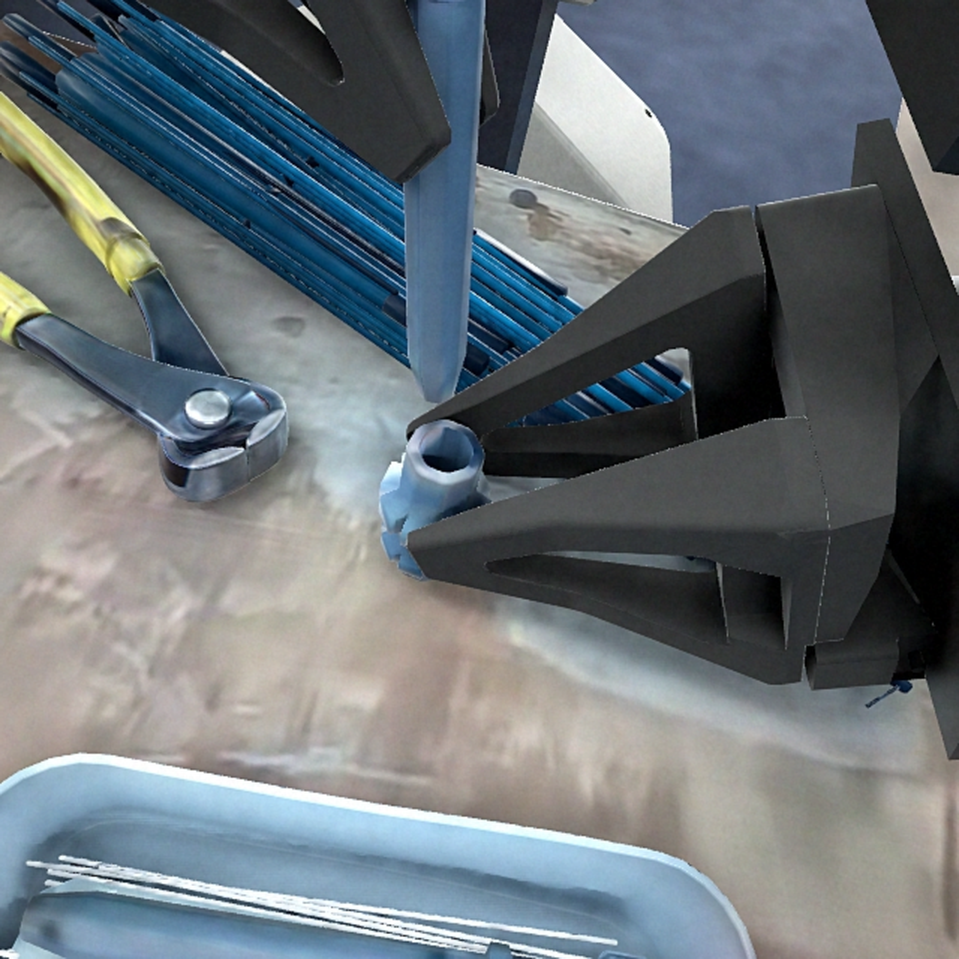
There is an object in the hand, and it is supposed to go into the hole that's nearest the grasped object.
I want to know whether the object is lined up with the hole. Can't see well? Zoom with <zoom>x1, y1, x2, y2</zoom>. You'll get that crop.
<zoom>260, 210, 560, 510</zoom>
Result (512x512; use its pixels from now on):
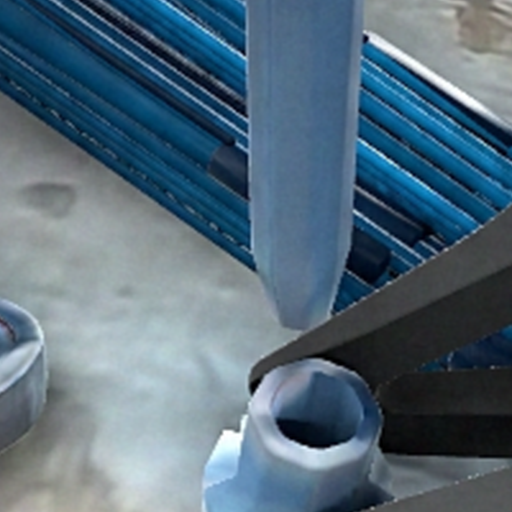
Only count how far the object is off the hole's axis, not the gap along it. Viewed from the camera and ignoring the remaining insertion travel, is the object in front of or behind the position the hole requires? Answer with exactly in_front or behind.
behind
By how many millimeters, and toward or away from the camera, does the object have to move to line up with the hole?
4.3 mm toward the camera.
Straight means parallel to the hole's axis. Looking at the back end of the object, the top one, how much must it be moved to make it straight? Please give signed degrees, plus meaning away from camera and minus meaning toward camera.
-5°
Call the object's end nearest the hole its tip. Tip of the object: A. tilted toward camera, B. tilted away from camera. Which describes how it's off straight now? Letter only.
A
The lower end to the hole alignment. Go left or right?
Right
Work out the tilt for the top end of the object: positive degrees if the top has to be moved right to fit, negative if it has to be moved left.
+7°
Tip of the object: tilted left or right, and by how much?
Right by 7°
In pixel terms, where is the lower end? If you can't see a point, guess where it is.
(300,308)
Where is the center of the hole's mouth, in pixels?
(317,410)
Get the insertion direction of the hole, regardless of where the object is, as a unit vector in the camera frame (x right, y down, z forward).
[-0.16, 0.54, 0.82]
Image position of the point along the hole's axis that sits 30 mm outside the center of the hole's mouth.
(358,233)
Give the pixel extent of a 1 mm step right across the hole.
8.9
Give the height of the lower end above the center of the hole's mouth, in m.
0.0117 m
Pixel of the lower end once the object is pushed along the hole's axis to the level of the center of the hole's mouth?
(287,372)
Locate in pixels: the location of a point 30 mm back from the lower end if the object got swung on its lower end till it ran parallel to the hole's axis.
(341,106)
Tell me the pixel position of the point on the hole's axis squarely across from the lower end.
(331,347)
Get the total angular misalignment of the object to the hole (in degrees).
9 deg
